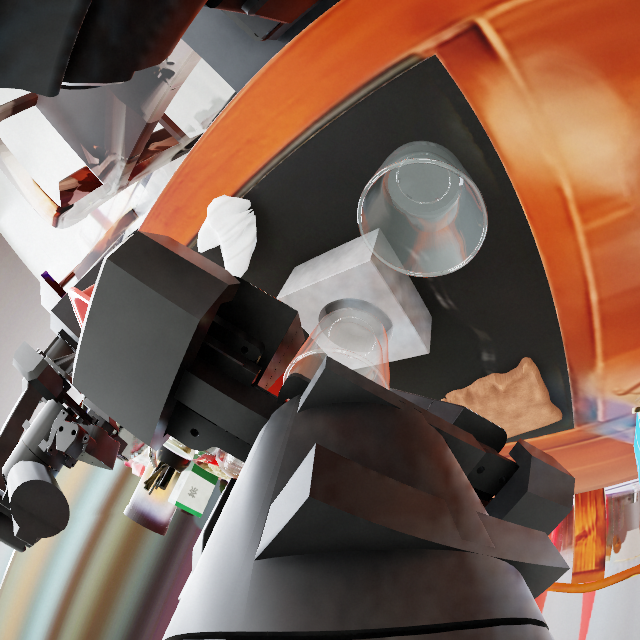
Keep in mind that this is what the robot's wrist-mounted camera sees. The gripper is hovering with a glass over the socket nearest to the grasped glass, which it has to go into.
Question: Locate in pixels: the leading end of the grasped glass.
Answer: (351, 337)
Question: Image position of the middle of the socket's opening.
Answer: (355, 327)
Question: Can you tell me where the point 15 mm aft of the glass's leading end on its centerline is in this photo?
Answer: (348, 349)
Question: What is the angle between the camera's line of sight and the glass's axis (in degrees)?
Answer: 31.6
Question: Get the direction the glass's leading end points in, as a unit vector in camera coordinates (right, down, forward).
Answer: [0.23, -0.46, 0.86]
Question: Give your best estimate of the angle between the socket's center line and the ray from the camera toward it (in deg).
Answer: 47.4
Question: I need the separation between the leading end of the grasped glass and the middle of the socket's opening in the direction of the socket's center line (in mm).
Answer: 8.4
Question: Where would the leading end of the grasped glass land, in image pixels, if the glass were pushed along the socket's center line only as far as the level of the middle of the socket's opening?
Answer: (354, 328)
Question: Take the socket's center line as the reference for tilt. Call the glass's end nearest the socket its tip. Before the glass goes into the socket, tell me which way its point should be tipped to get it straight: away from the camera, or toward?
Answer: Toward
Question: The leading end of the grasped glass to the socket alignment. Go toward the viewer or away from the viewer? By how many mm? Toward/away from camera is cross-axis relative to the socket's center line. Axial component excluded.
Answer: 1.3 mm toward
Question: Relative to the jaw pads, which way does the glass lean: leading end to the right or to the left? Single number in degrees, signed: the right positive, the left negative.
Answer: 0.0
